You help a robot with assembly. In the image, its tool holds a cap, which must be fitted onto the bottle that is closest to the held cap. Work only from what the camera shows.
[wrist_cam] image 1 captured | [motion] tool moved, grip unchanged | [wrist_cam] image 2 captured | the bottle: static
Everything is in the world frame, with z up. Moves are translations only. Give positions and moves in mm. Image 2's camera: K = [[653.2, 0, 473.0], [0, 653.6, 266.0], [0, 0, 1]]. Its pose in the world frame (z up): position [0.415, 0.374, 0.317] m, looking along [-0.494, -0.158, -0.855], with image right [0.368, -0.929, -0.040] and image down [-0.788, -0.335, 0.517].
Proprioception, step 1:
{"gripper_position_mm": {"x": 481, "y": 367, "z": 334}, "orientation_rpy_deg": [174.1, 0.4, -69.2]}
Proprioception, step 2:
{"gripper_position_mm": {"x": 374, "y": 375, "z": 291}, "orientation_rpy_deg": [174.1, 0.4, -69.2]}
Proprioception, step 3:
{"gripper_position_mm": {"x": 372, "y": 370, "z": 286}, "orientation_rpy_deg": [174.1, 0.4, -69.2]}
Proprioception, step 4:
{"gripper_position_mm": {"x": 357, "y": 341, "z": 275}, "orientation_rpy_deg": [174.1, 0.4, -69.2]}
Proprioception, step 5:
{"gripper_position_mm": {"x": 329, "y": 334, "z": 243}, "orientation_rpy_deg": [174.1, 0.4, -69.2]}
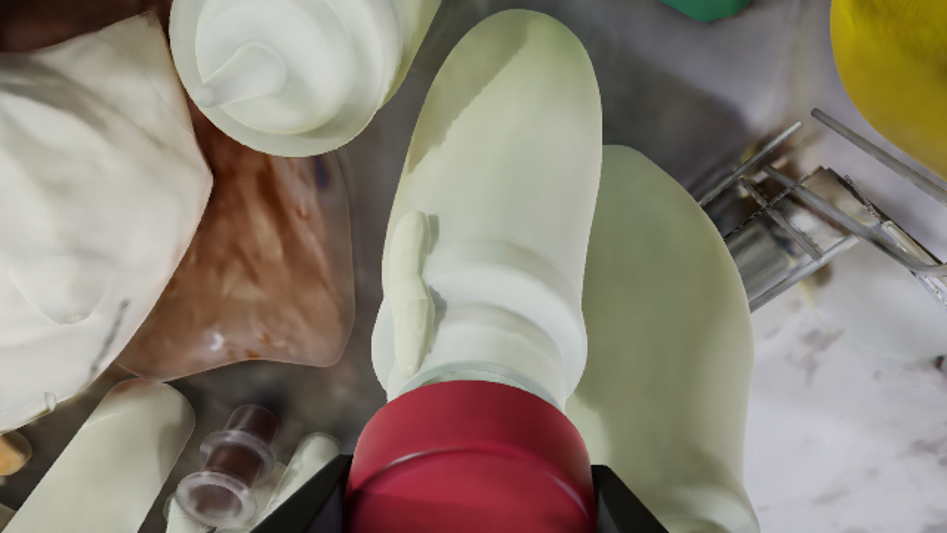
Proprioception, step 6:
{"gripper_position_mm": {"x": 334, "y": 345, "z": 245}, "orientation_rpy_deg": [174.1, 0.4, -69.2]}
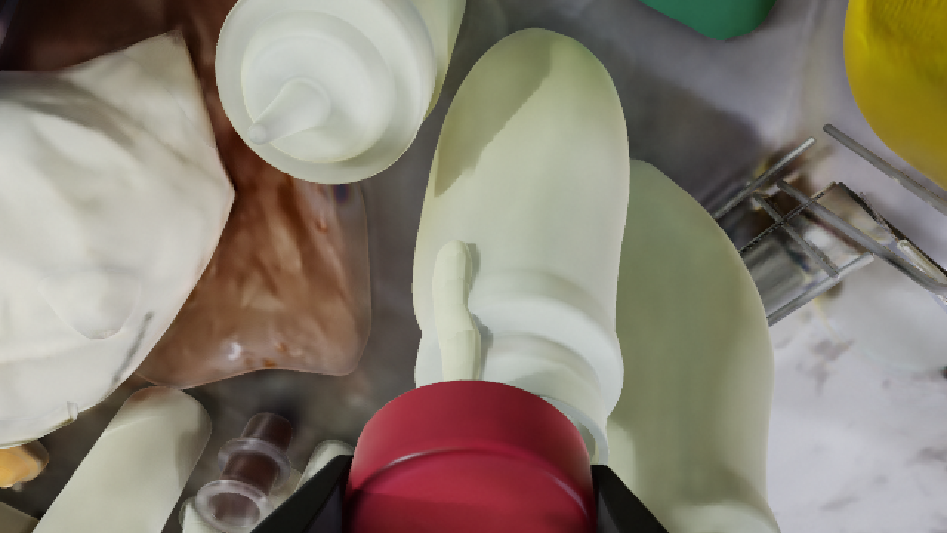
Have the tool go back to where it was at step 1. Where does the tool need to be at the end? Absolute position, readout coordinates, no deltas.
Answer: {"x": 481, "y": 367, "z": 334}

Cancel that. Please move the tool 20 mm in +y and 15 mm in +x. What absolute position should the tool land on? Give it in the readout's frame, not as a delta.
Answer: {"x": 349, "y": 365, "z": 245}
